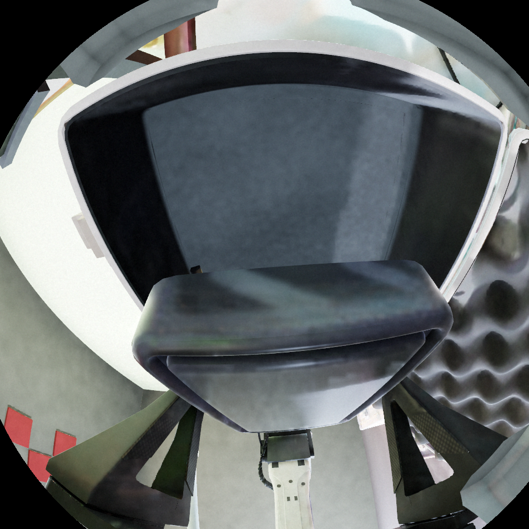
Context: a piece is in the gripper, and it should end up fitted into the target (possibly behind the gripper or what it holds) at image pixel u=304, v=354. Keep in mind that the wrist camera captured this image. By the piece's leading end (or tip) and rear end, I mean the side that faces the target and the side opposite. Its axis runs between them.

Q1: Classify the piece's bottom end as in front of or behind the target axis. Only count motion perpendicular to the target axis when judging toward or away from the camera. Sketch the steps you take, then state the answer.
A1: Leading end at (292, 377), target at (304, 354)
Gap along the axis ≈ 15.9 mm
Pushed straight in, it lands at (289, 350)
Its miss has a component of 6.3 px toward the viewer
Scale that way ≈ 0.78 px/mm
Offset = 6.3 / 0.78 = 8.1 mm
=> in front
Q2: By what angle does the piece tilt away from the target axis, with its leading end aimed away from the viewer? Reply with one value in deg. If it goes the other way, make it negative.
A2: 1
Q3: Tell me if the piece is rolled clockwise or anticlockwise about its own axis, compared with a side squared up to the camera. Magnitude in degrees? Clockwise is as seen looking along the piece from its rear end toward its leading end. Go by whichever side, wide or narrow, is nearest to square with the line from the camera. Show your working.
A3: Across its leading end, its midline runs from (207, 380) to (373, 365)
Square to the camera, that would run from (209, 382) to (374, 363)
So it's rolled about 3° clockwise
=> clockwise, 3°
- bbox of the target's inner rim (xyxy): [63, 125, 504, 408]
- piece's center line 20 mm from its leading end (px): (296, 414)
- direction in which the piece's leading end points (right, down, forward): [-0.09, -0.70, 0.71]
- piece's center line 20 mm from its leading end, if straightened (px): (297, 414)
